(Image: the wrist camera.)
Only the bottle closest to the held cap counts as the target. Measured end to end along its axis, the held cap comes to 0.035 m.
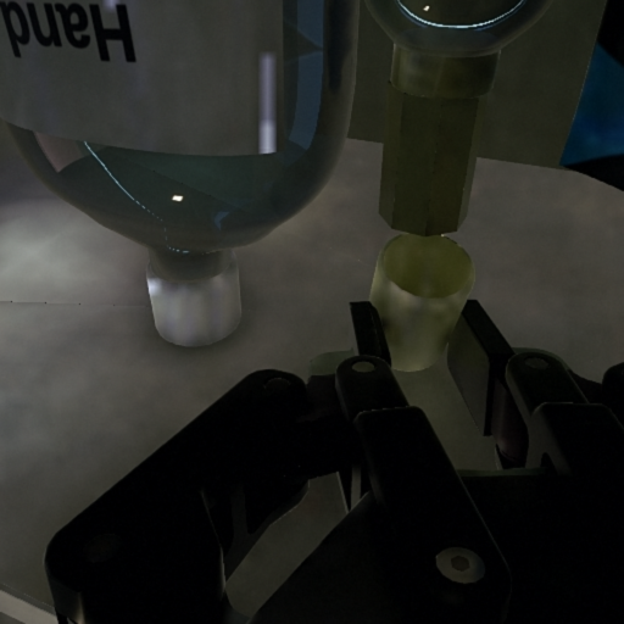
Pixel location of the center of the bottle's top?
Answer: (422, 214)

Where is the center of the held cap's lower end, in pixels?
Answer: (427, 263)

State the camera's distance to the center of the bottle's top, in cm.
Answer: 14.7 cm

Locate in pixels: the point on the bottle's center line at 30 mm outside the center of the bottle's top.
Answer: (410, 313)

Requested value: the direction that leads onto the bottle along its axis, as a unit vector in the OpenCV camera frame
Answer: [0.00, -0.79, -0.61]

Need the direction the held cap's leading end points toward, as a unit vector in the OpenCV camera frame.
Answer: [0.03, -0.59, -0.81]

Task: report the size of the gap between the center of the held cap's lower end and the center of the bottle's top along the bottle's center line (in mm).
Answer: 13.6 mm

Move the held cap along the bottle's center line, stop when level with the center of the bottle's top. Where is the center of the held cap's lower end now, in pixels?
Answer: (433, 215)

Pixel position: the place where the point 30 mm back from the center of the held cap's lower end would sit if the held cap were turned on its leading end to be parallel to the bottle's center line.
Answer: (415, 352)

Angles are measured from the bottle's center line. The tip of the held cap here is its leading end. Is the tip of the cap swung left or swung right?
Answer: It's swung right.

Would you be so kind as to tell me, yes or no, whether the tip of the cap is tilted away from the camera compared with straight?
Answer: No
